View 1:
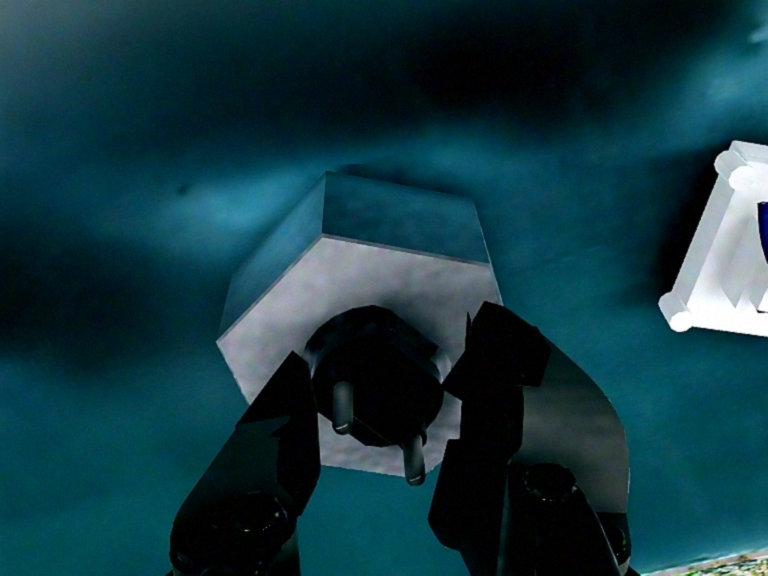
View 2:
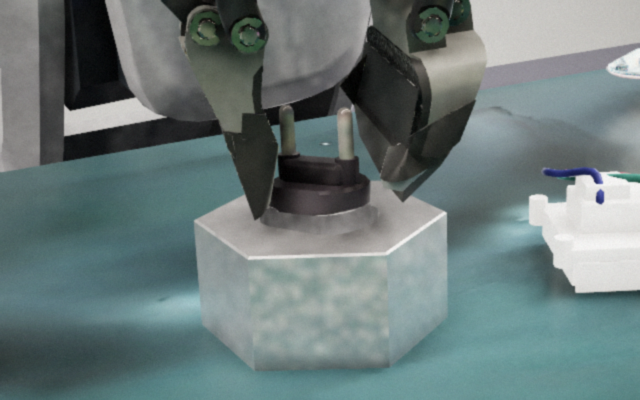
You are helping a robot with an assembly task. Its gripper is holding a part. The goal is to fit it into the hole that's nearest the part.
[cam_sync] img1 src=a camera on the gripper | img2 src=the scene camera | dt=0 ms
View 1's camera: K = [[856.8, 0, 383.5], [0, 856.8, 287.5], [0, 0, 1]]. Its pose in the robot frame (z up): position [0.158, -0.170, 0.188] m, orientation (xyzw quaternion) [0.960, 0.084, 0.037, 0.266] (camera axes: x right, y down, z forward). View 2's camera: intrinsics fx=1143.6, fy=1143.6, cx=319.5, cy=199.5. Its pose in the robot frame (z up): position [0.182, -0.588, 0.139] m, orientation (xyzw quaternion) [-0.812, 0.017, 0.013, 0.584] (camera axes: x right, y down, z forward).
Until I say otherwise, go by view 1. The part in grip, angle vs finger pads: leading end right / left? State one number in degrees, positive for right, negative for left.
0
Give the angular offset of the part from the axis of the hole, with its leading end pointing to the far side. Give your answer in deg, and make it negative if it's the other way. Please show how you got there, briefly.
Leading end at (376, 378)
20 mm back along its center line: (378, 432)
If it were straight, that would be at (378, 438)
The difference has a component of 6.0 px to the near side
At about 3.82 px/mm, that's 6.0 / 3.82 = 1.6 mm
Its back end leans asin(1.6 / 20) = 5° that way, so its leading end points to the far side
Answer: +5
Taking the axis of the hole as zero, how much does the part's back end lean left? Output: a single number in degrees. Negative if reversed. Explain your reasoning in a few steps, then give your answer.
Leading end at (376, 378)
20 mm back along its center line: (378, 432)
If it were straight, that would be at (378, 438)
The difference has a component of 0.6 px right
At about 4.98 px/mm, that's 0.6 / 4.98 = 0.1 mm
Its back end leans asin(0.1 / 20) = 0° that way
Answer: 0
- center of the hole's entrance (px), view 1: (375, 369)
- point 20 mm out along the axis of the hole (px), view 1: (377, 427)
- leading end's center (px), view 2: (319, 204)
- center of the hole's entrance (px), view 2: (319, 215)
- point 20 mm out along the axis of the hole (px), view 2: (316, 147)
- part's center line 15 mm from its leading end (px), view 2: (317, 152)
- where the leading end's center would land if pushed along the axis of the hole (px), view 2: (320, 215)
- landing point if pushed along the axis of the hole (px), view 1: (376, 369)
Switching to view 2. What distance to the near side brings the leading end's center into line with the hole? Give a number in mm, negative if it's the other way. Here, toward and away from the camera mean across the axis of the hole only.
0.0
